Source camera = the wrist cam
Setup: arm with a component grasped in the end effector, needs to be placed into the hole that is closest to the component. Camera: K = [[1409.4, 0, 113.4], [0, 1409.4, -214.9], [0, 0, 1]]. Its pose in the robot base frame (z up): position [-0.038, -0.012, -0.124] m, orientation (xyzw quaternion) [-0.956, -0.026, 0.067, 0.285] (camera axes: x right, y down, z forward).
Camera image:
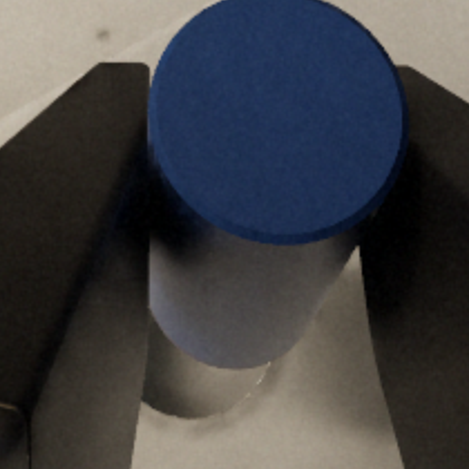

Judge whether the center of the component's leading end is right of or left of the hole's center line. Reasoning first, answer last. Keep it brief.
Lower end at (231, 276), hole at (191, 329)
Gap along the axis ≈ 19.7 mm
Pushed straight in, it lands at (240, 325)
Its miss has a component of 48.9 px right
Scale that way ≈ 9.71 px/mm
Offset = 48.9 / 9.71 = 5.0 mm
So: right
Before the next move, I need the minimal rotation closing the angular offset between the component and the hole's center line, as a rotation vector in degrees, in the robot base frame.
[-2, -6, 0]
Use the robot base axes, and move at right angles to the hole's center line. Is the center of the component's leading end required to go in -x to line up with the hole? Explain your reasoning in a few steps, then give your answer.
Move right ≈ -5.0 mm, along [1.00, 0.09, 0.00]
Move down in the image ≈ 0.2 mm, along [0.09, -1.00, 0.00]
x: -5.0 × 1.0 + 0.2 × 0.09 = -5.0 mm
So: yes
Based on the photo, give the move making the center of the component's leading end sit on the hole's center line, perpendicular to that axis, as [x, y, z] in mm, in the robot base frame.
[-5.0, -0.7, 0.0]
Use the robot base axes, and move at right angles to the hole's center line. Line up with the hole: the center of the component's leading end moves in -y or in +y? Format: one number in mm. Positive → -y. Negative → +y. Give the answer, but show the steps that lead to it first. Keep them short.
Move right ≈ -5.0 mm, along [1.00, 0.09, 0.00]
Move down in the image ≈ 0.2 mm, along [0.09, -1.00, 0.00]
y: -5.0 × 0.09 + 0.2 × -1.0 = -0.6 mm
So: 0.6
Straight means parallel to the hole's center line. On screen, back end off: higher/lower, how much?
Lower, 3°
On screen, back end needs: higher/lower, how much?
Higher, 3°
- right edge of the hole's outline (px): (273, 327)
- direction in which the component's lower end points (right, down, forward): [0.01, 0.51, 0.86]
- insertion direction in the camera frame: [0.11, 0.55, 0.83]
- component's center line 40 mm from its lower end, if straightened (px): (206, 123)
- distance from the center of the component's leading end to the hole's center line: 5.0 mm
